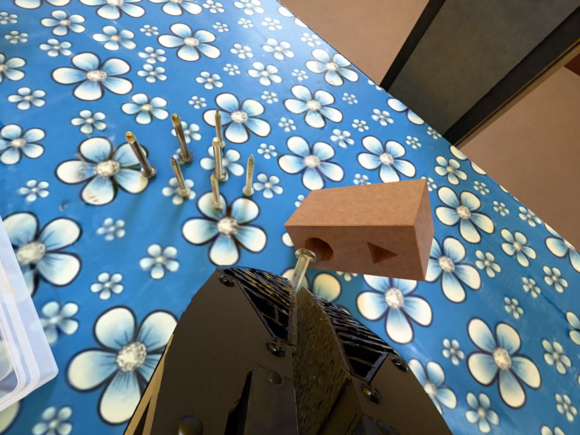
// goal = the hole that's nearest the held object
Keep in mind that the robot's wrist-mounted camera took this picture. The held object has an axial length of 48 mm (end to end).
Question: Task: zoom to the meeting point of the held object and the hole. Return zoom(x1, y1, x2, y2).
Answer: zoom(260, 200, 360, 300)
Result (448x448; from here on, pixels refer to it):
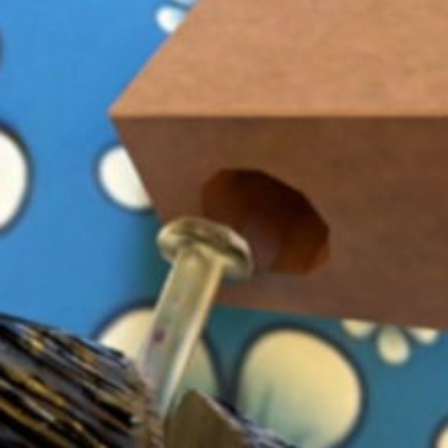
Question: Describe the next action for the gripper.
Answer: Swing the held object's back end 10 degrees left and 9 degrees to the near side, pivoting on its leading end. Shift the held object 4 mm right and 6 mm to the near side. Then slide it straight in.
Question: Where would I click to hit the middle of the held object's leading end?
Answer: (212, 234)
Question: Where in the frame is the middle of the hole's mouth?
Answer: (264, 222)
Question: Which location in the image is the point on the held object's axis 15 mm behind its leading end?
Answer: (168, 347)
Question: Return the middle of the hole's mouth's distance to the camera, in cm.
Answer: 13.3 cm
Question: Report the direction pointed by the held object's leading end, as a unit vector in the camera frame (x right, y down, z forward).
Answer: [0.36, -0.76, 0.53]
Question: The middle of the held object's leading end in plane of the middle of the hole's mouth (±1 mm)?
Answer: yes
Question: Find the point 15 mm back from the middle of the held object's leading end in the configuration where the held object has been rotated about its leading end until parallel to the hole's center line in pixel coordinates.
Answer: (152, 327)
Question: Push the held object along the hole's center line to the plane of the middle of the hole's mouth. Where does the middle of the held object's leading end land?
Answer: (215, 229)
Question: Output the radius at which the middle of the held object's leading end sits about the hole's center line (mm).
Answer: 7 mm
